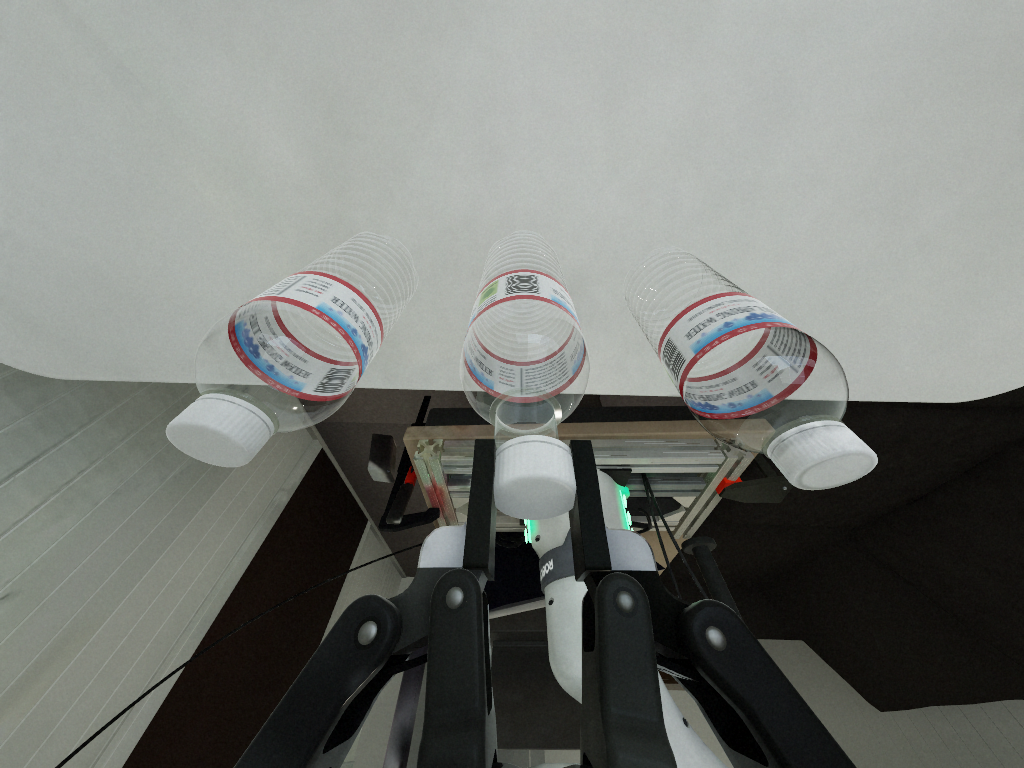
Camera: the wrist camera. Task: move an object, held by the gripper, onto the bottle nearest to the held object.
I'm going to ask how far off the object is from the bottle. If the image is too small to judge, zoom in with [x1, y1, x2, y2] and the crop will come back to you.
[470, 340, 650, 520]
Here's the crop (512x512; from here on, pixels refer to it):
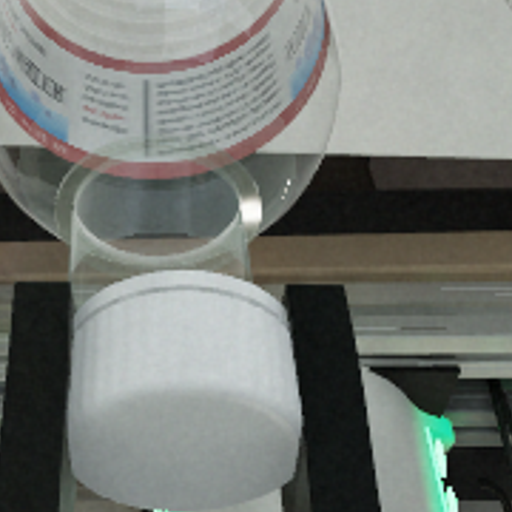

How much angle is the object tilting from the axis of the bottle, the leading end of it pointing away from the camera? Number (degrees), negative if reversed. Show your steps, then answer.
Leading end at (180, 345)
10 mm back along its center line: (183, 418)
If it were straight, that would be at (183, 419)
The difference has a component of 1.1 px closer to the camera
At about 4.71 px/mm, that's 1.1 / 4.71 = 0.2 mm
Its tail end leans asin(0.2 / 10) = 1° that way, so its leading end points farther from the camera
Answer: +1

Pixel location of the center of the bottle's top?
(157, 218)

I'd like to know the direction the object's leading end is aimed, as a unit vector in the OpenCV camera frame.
[0.02, -0.63, 0.78]

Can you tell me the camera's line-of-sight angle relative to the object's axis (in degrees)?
53°

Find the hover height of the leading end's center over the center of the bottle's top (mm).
21.7 mm

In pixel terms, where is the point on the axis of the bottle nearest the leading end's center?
(160, 346)

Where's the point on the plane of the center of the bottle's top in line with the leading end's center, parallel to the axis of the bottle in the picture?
(174, 217)
